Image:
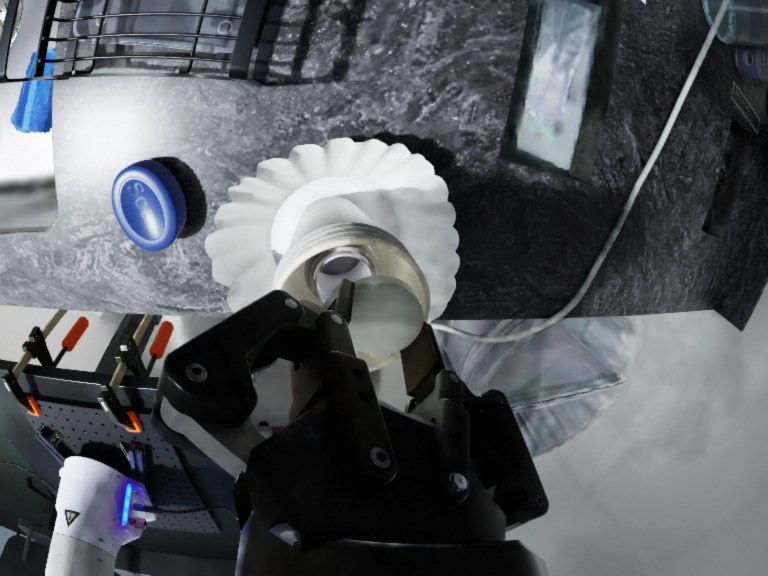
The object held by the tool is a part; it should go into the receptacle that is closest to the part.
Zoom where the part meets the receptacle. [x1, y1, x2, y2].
[200, 130, 580, 510]
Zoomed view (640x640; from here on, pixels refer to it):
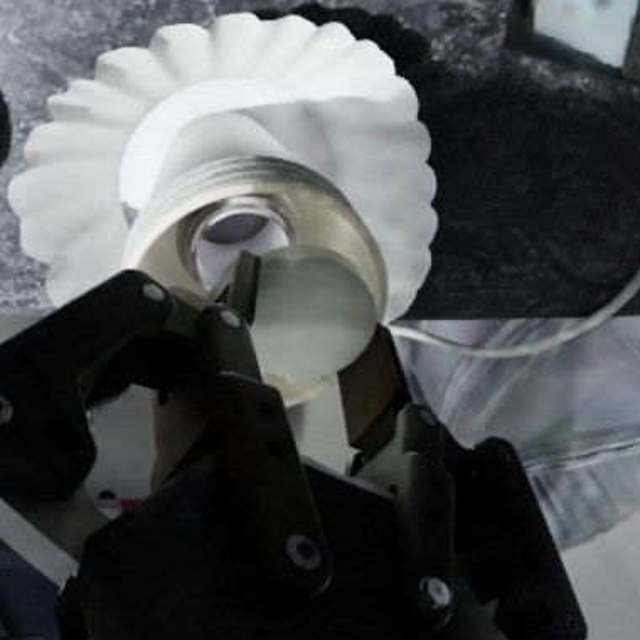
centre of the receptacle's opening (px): (257,312)
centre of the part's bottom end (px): (302,308)
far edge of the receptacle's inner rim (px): (288,400)
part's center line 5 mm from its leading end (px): (302,317)
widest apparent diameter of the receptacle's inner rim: 254 px
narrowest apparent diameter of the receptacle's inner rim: 209 px
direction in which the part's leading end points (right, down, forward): [-0.02, -0.50, 0.87]
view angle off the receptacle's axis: 36°
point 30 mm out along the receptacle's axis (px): (274,375)
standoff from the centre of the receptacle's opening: 0.007 m
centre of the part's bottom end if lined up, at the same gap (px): (260,325)
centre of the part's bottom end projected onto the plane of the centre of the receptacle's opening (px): (297,296)

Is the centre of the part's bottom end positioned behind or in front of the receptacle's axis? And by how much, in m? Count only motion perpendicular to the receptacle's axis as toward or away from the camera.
0.001 m in front

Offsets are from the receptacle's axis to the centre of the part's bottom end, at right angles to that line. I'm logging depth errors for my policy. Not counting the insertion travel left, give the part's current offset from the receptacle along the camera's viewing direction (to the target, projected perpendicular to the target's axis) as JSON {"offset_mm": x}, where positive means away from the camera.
{"offset_mm": -1}

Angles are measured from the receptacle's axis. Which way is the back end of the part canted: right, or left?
It's canted left.

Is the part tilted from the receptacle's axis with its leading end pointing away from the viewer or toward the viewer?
away
